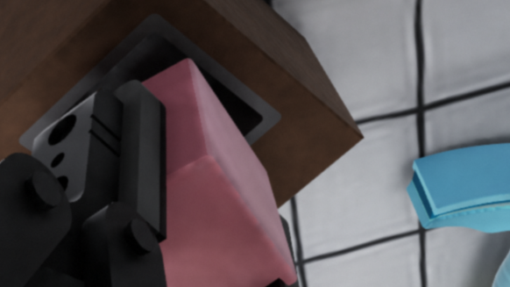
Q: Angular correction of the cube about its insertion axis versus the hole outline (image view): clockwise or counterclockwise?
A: counterclockwise

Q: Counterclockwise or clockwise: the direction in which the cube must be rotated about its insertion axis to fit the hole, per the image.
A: counterclockwise

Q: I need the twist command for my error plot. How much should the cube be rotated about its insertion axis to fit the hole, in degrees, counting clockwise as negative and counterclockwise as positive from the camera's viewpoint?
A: 14°

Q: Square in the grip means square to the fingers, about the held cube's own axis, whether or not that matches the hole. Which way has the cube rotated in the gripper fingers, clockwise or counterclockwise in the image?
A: Clockwise

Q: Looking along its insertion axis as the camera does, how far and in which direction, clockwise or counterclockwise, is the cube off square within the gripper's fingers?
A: It's 10° clockwise off square in the fingers.

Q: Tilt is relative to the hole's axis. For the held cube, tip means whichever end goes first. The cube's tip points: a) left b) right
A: b

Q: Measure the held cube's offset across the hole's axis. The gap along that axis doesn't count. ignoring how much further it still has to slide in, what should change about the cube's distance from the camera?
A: make it closer

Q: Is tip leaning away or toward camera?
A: away

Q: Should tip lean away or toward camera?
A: toward
